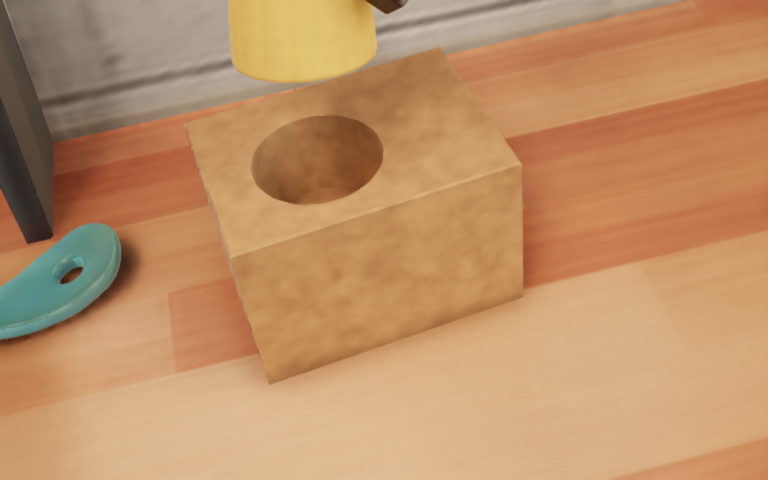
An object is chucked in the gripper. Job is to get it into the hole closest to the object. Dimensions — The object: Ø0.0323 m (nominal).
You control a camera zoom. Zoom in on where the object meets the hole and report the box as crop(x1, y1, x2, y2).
crop(150, 0, 520, 370)
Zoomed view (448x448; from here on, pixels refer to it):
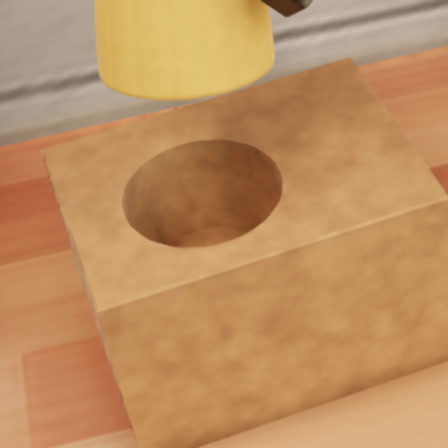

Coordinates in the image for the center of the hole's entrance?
[202, 191]

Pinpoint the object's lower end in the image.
[187, 67]

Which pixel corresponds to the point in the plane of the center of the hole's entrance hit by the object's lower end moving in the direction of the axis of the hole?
[213, 197]

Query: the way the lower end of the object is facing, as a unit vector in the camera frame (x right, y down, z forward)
[0.07, 0.85, 0.53]

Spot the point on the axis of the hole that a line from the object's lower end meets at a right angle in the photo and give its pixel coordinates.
[175, 61]

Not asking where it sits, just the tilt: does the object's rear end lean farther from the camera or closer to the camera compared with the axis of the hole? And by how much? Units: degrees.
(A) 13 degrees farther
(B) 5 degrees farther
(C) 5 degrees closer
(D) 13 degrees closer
A

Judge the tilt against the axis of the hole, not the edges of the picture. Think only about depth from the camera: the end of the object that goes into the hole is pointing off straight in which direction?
Toward the camera

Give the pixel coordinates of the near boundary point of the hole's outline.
[212, 245]

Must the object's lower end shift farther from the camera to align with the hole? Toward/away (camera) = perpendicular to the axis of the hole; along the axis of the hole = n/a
yes

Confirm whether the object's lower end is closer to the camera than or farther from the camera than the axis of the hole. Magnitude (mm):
closer, 3 mm

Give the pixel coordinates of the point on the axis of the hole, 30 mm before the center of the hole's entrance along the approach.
[177, 71]

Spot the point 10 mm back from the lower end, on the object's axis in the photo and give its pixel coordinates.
[181, 15]
